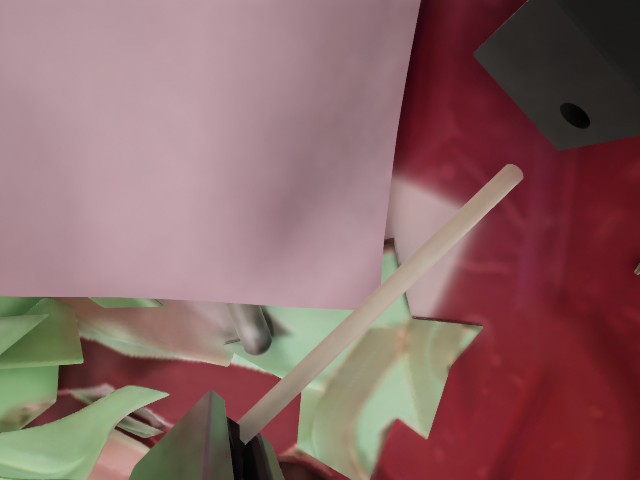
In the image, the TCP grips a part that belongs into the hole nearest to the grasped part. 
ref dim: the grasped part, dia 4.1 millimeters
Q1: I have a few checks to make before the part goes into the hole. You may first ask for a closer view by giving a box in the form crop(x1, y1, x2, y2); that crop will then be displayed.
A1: crop(390, 20, 640, 270)
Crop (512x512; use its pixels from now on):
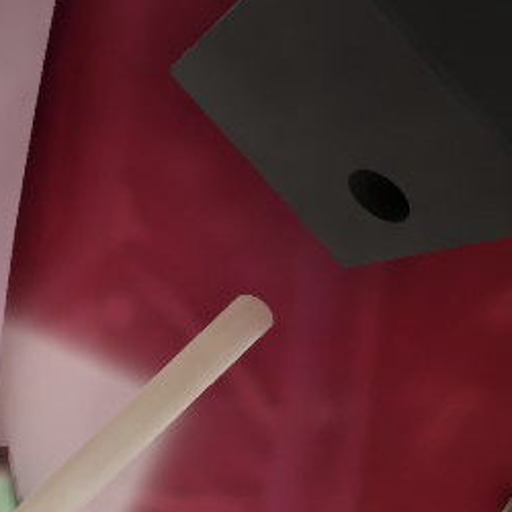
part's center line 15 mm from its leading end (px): [147, 413]
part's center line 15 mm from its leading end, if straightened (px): [142, 415]
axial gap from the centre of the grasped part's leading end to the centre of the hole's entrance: 15.1 mm
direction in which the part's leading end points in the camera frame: [0.73, -0.68, 0.05]
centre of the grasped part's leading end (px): [257, 308]
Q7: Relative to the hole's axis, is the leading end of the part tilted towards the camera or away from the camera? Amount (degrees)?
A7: 7° away
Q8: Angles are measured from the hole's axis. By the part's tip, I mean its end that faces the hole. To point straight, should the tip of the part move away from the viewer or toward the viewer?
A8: toward
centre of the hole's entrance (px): [378, 196]
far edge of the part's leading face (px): [250, 315]
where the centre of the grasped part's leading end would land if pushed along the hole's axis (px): [377, 197]
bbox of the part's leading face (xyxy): [239, 292, 276, 324]
